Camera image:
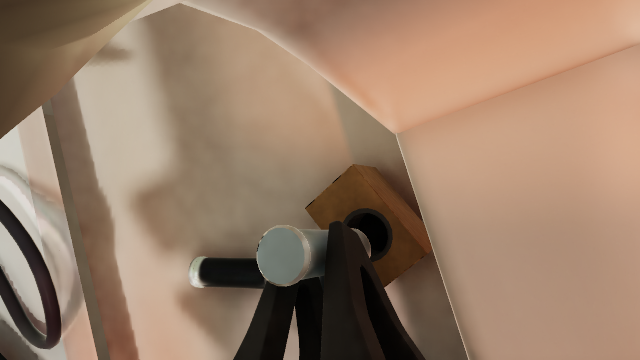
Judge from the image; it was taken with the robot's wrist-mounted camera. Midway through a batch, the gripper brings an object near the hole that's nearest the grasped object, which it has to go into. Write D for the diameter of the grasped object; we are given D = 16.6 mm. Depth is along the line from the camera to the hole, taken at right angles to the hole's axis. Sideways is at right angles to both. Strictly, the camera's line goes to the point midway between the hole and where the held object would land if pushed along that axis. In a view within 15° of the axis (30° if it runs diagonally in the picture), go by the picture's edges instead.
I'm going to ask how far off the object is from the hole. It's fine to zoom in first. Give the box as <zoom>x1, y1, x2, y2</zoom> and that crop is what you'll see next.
<zoom>230, 170, 410, 350</zoom>
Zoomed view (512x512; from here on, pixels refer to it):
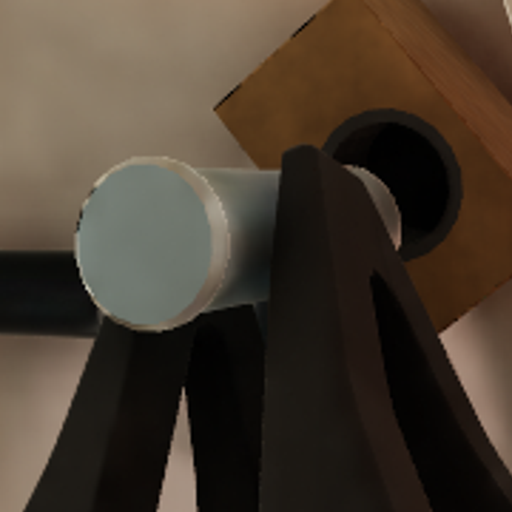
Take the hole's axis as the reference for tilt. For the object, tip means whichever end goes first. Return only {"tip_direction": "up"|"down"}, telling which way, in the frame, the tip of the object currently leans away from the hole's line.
{"tip_direction": "down"}
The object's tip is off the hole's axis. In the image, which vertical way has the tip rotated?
Down
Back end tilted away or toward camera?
away
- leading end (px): (344, 227)
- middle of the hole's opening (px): (386, 185)
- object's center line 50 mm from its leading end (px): (144, 243)
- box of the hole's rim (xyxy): [326, 122, 448, 249]
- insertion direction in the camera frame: [0.38, 0.01, 0.92]
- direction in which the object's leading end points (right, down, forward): [0.45, 0.12, 0.88]
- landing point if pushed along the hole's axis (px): (390, 206)
